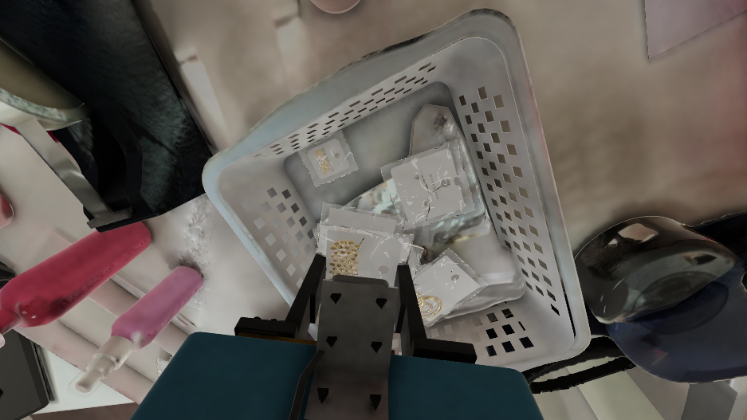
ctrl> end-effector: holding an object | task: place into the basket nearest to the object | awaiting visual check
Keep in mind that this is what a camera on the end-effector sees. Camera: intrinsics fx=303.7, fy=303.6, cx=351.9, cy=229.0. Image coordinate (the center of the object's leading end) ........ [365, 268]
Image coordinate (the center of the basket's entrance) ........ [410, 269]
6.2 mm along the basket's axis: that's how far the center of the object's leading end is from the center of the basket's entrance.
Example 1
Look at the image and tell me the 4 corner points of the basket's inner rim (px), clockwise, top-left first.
[207, 176], [500, 18], [582, 348], [364, 397]

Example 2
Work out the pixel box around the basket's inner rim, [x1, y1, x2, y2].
[207, 18, 582, 397]

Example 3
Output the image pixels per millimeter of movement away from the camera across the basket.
1.2

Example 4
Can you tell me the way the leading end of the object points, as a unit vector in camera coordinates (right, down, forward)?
[0.11, -0.47, 0.88]

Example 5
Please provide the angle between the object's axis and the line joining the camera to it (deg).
35 degrees

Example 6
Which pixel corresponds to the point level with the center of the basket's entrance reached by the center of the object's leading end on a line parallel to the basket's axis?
[366, 263]

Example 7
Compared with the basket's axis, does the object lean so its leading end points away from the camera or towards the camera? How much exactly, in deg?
towards, 1 degree

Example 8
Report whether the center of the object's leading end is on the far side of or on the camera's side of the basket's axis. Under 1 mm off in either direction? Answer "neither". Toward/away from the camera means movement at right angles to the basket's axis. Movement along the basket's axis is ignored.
camera's side
